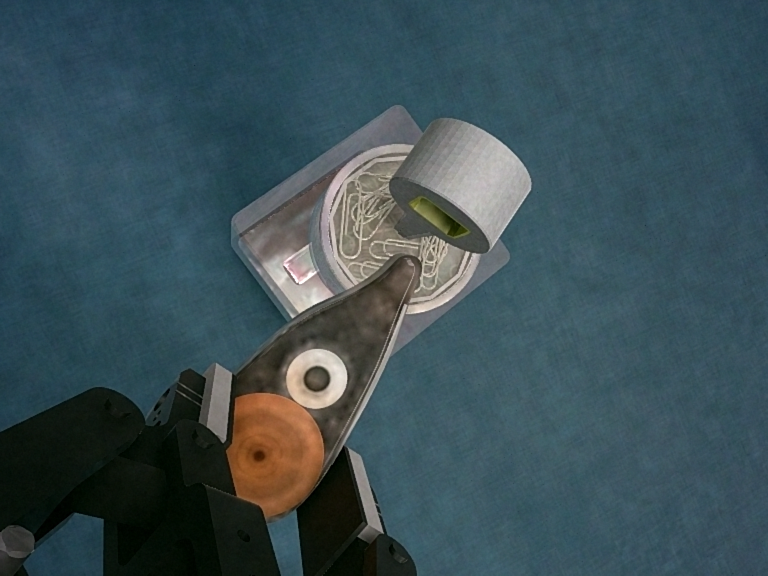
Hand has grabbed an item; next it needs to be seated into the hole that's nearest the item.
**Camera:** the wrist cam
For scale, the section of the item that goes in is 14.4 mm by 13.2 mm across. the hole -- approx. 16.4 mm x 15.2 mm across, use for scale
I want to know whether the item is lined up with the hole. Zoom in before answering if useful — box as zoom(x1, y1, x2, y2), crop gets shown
zoom(280, 140, 590, 450)
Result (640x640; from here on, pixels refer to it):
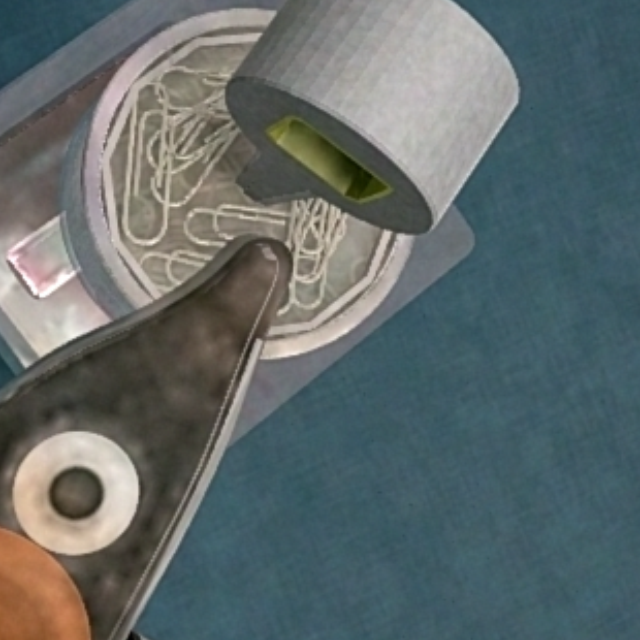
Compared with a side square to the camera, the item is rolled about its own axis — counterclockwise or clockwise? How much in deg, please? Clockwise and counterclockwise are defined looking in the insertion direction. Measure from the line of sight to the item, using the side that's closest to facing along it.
13° clockwise
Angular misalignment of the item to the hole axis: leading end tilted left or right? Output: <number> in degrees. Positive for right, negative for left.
4
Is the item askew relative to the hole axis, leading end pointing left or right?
right
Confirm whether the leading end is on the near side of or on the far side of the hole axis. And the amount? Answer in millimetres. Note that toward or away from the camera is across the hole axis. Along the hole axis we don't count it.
2 mm to the near side
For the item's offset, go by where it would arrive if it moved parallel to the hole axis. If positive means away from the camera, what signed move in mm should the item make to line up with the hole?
+2 mm
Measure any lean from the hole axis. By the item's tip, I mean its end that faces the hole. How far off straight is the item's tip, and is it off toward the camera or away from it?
8°, toward the camera
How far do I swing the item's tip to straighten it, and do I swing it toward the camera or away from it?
8°, away from the camera
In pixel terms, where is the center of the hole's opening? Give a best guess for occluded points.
(326, 161)
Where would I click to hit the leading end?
(276, 240)
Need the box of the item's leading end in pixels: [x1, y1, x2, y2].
[253, 225, 299, 255]
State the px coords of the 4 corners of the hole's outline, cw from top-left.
(266, 134), (297, 116), (390, 188), (353, 201)
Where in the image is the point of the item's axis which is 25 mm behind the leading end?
(164, 382)
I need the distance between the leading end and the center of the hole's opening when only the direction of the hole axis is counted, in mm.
14
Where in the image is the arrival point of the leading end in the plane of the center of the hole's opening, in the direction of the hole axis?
(332, 159)
